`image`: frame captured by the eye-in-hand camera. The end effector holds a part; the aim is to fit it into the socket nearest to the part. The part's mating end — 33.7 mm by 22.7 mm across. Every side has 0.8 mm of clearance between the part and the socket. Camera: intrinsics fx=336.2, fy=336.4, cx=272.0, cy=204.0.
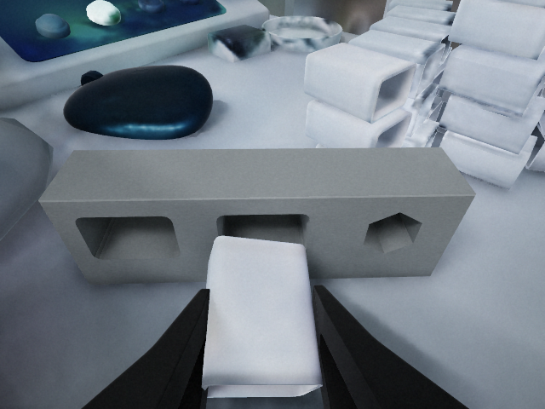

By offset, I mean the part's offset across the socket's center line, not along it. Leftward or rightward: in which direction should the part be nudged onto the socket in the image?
Rightward
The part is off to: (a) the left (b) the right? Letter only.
a
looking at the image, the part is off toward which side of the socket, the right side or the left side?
the left side
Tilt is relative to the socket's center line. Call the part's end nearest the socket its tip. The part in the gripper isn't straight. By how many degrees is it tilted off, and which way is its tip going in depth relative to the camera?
11°, tip toward the camera
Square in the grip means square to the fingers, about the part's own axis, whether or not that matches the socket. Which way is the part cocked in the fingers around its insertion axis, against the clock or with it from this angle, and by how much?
With the clock, 14°
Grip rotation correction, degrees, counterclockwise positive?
+14°
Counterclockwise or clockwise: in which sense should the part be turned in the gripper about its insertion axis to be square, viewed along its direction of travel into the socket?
Counterclockwise
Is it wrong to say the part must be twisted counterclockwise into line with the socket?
No
